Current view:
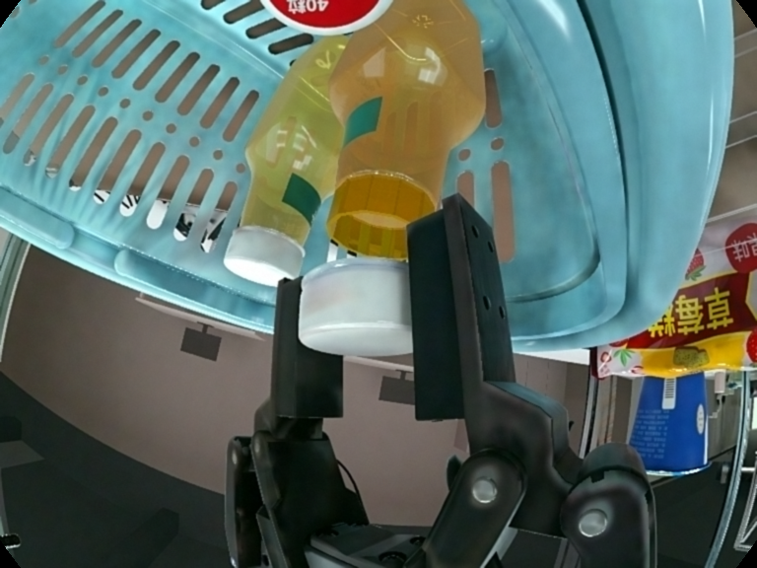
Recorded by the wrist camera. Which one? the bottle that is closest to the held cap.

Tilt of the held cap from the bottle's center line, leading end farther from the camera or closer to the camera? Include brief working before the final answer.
If it were straight, the held cap would be seen about 73° from end-on
It's seen about 67° from end-on
Its rear end leans 73 - 67 = 6° closer to the camera, so its leading end points farther from the camera
Answer: Farther
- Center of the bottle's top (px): (377, 238)
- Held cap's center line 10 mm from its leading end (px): (368, 320)
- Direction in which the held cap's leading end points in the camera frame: [-0.01, -0.92, 0.40]

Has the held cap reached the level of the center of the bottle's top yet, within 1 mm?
No
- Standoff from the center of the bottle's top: 16.3 mm
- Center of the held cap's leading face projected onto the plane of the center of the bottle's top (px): (378, 238)
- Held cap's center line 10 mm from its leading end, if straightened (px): (362, 320)
